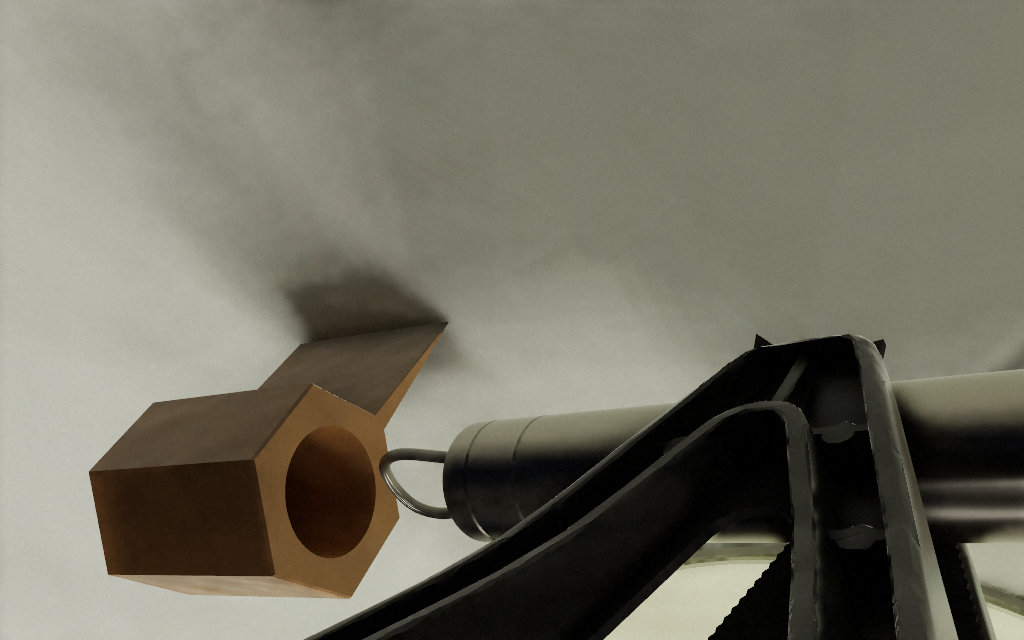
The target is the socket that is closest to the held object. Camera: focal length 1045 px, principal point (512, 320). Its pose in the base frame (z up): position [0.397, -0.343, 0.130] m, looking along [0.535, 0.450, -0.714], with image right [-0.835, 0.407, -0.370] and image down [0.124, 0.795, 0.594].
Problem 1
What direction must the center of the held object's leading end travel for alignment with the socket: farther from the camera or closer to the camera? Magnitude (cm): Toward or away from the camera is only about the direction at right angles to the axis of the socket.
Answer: Farther, 0.60 cm
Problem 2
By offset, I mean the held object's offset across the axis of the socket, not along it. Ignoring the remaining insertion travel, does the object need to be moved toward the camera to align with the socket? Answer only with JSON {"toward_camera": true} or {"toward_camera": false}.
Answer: {"toward_camera": false}
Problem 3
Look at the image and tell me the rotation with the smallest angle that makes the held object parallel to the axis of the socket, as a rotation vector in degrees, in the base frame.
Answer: [0, -5, -5]
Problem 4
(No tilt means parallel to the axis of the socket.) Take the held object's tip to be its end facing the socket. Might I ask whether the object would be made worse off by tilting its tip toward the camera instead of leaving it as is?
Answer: No
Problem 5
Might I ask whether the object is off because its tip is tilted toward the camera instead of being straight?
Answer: No
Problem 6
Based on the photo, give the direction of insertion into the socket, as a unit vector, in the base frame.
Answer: [1.00, 0.00, 0.00]
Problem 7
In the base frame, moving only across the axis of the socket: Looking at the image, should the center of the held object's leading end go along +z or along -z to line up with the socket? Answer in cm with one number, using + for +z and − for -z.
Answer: -0.42
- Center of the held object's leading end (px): (389, 485)
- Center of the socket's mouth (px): (332, 491)
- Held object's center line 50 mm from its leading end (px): (710, 469)
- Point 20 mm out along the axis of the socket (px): (438, 485)
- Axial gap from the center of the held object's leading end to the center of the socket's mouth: 1.61 cm
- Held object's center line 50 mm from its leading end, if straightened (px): (734, 468)
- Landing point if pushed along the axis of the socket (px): (304, 490)
